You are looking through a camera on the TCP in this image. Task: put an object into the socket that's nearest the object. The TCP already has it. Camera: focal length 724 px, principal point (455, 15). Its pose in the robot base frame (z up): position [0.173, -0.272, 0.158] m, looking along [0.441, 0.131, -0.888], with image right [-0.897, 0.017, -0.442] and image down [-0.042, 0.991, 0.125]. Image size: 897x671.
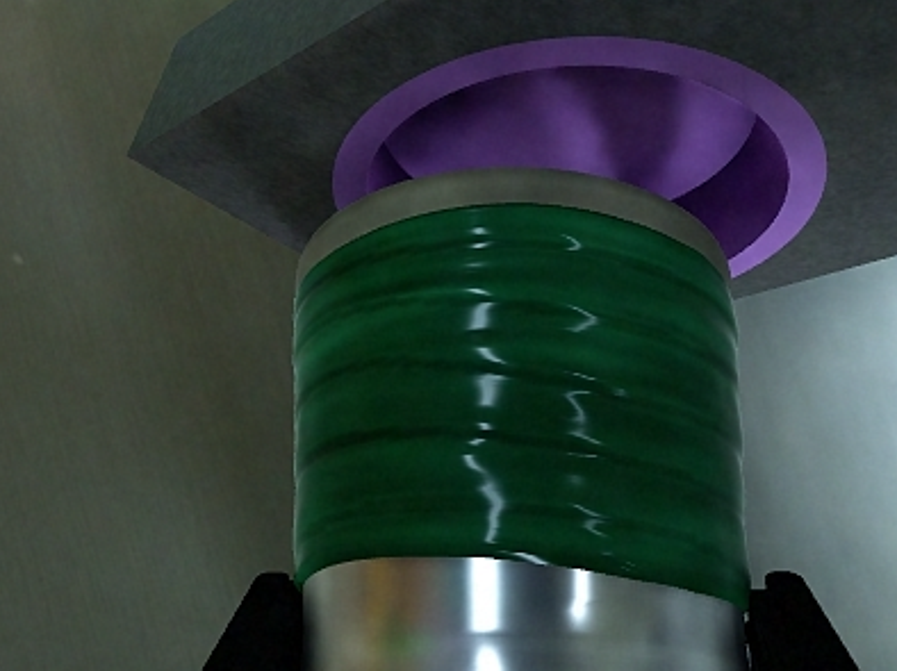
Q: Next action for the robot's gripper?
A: Move the object 9 mm right and 2 mm to the near side. Then push it straight in.

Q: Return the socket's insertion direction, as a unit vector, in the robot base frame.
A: [0.32, -0.58, -0.75]
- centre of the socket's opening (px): (571, 205)
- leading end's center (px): (509, 289)
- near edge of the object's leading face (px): (494, 162)
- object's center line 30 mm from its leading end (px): (515, 558)
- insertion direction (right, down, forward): [0.03, -0.69, 0.73]
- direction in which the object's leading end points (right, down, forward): [0.04, -0.67, 0.74]
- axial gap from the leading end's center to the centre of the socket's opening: 12 mm
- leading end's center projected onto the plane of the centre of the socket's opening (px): (508, 214)
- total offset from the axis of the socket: 10 mm
